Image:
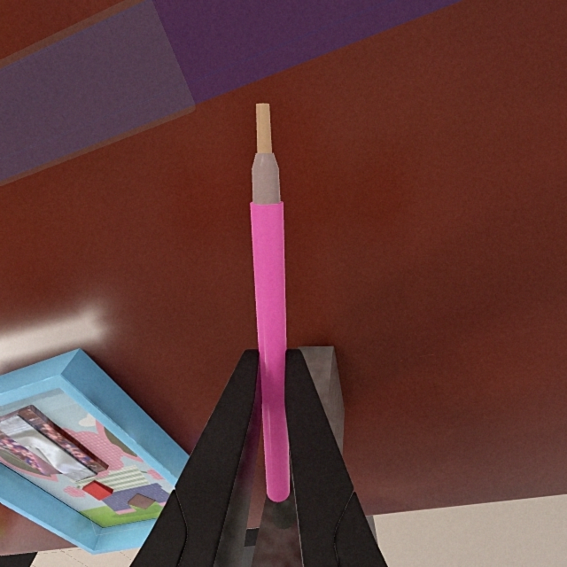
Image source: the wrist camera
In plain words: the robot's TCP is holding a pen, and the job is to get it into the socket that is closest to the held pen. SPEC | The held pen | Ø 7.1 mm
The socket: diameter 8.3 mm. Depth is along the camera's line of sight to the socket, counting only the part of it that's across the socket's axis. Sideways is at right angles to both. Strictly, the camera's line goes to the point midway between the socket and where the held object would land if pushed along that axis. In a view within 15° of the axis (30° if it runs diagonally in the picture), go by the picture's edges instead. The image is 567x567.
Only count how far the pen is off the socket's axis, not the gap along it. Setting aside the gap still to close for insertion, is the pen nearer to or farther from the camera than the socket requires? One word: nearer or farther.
farther

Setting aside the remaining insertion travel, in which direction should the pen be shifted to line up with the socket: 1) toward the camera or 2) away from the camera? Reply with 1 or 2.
1

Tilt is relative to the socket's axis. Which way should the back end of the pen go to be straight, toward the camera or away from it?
Toward the camera, by 6°.

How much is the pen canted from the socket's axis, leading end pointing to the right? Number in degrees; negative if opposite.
-14
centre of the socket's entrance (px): (284, 514)
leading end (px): (278, 490)
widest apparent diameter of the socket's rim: 29 px
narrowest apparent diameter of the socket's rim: 25 px
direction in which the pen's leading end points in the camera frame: [0.02, 0.93, 0.37]

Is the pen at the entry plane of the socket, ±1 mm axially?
no
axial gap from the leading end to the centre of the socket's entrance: 9.5 mm
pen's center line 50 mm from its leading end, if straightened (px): (233, 385)
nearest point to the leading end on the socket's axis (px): (278, 500)
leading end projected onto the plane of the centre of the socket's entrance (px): (284, 505)
